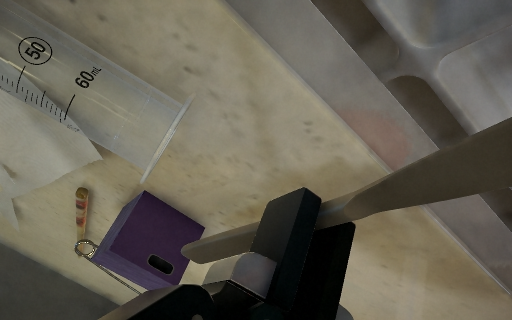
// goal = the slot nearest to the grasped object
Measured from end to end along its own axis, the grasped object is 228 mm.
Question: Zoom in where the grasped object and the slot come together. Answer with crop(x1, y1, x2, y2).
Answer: crop(150, 200, 260, 310)
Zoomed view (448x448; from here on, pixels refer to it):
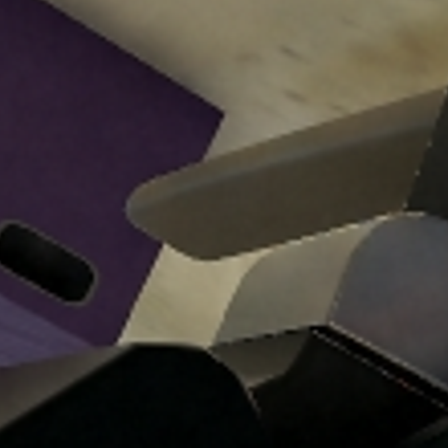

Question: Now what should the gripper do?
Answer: Shift the grasped object 5.5 mm toward the viewer. Then slide it straight in.
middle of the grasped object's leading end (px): [165, 226]
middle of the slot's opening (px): [44, 263]
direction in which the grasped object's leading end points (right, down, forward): [-0.54, 0.32, 0.78]
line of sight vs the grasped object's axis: 25°
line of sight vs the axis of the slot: 20°
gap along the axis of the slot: 30.7 mm
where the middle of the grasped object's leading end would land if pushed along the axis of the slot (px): [79, 251]
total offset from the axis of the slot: 5.5 mm
